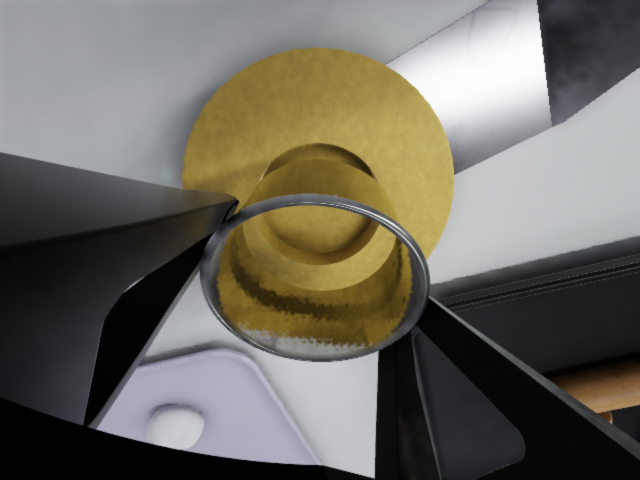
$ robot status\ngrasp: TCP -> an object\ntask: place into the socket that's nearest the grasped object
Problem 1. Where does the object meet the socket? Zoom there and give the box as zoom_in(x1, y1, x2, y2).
zoom_in(160, 70, 440, 350)
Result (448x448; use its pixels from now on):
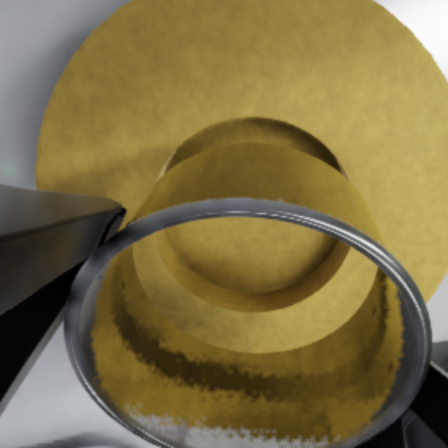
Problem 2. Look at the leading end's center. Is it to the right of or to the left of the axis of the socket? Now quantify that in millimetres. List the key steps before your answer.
Leading end at (254, 266), socket at (252, 226)
Gap along the axis ≈ 27.6 mm
Pushed straight in, it lands at (254, 228)
Its miss has a component of 2.0 px to the right
Scale that way ≈ 3.08 px/mm
Offset = 2.0 / 3.08 = 0.6 mm
So: 0.6 mm right
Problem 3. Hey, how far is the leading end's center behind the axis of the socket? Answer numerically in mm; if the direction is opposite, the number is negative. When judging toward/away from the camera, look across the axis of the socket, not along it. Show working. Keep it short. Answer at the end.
Leading end at (254, 266), socket at (252, 226)
Gap along the axis ≈ 27.6 mm
Pushed straight in, it lands at (254, 228)
Its miss has a component of 2.8 px away from the viewer
Scale that way ≈ 2.89 px/mm
Offset = 2.8 / 2.89 = 1.0 mm
So: 1.0
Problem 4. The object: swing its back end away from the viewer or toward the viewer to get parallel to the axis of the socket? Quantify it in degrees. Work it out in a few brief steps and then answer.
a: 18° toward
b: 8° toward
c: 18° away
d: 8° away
If it were straight, the object would be seen about 26° from end-on
It's seen about 34° from end-on
Its back end leans 34 - 26 = 8° away from the viewer, so its leading end points toward the viewer
So: b
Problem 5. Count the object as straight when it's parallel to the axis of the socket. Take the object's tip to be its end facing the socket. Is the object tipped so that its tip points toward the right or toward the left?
Its tip points toward the right.
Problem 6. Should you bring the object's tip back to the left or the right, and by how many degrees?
The left, 2°
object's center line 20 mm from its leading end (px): (249, 315)
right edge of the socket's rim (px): (355, 228)
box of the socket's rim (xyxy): [150, 117, 356, 312]
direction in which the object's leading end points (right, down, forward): [0.05, -0.57, 0.82]
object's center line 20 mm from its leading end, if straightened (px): (253, 306)
